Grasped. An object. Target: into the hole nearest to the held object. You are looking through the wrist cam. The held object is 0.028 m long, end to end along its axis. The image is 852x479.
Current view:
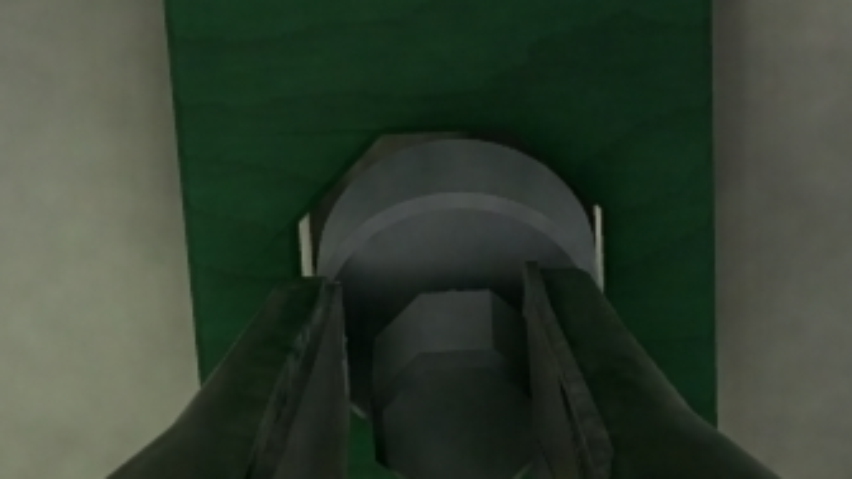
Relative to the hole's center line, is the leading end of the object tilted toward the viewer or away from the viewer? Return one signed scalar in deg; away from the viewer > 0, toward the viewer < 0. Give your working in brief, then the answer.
If it were straight, the object would be seen about 22° from end-on
It's seen about 29° from end-on
Its back end leans 29 - 22 = 7° away from the viewer, so its leading end points toward the viewer
Answer: -7
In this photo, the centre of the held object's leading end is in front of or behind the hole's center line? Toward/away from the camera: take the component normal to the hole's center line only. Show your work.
Leading end at (457, 259), hole at (452, 278)
Gap along the axis ≈ 2.9 mm
Pushed straight in, it lands at (457, 248)
Its miss has a component of 30.6 px toward the viewer
Scale that way ≈ 9.73 px/mm
Offset = 30.6 / 9.73 = 3.1 mm
Answer: In front
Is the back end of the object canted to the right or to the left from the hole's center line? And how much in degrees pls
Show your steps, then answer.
Leading end at (457, 259)
20 mm back along its center line: (459, 376)
If it were straight, that would be at (455, 348)
The difference has a component of 4.4 px to the right
At about 12.0 px/mm, that's 4.4 / 12.0 = 0.4 mm
Its back end leans asin(0.4 / 20) = 1° that way, so its leading end points to the left
Answer: Right, 1 degree
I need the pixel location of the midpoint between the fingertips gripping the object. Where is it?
(454, 249)
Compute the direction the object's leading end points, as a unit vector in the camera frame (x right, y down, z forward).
[-0.04, -0.37, 0.93]
